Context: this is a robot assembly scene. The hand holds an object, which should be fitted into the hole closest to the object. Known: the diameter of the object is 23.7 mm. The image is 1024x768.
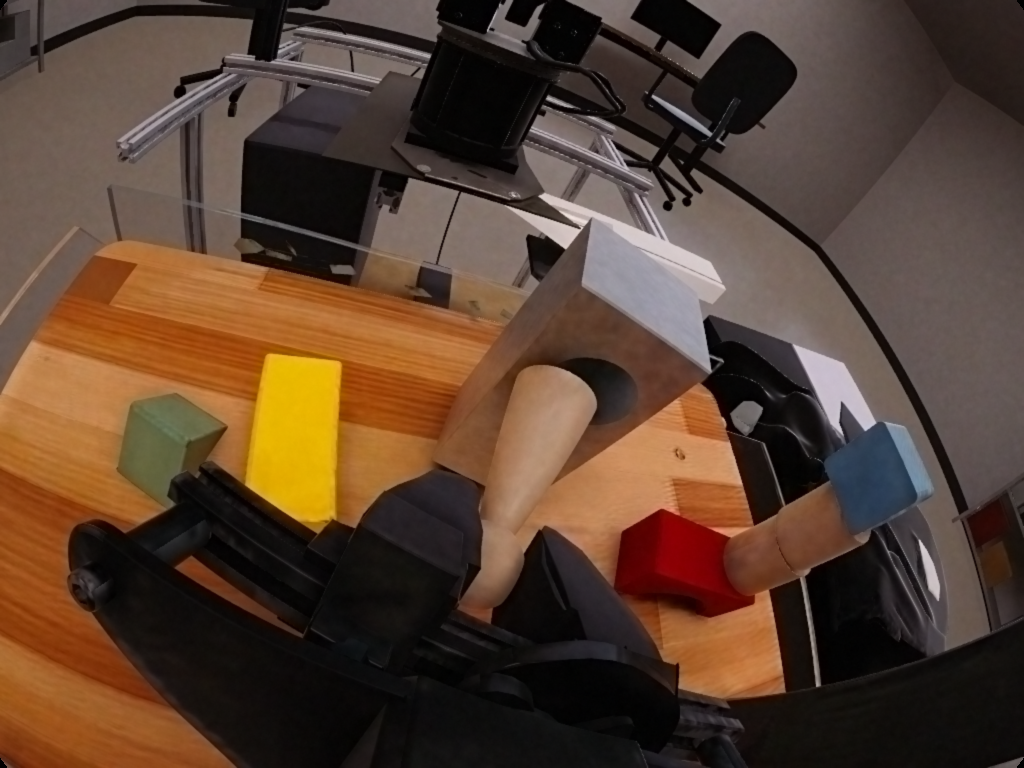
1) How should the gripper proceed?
Tilt the object's tail end 10 degrees right and 5 degrees towards the camera, pivoting on its leading end. Move the object 9.3 mm right and 1.5 mm away from the camera. Then slide it straight in.

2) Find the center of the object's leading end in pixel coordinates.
x=555, y=395

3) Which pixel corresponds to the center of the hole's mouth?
x=589, y=394

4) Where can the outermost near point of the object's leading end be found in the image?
x=558, y=367

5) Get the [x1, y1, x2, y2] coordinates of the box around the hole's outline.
[541, 357, 638, 425]

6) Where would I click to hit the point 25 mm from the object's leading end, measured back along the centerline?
x=522, y=470

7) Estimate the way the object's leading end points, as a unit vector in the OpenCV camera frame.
[0.38, -0.73, 0.57]

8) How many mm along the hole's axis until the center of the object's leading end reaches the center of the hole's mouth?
4.0 mm

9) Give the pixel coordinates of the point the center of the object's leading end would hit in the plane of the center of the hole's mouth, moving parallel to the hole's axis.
x=557, y=385
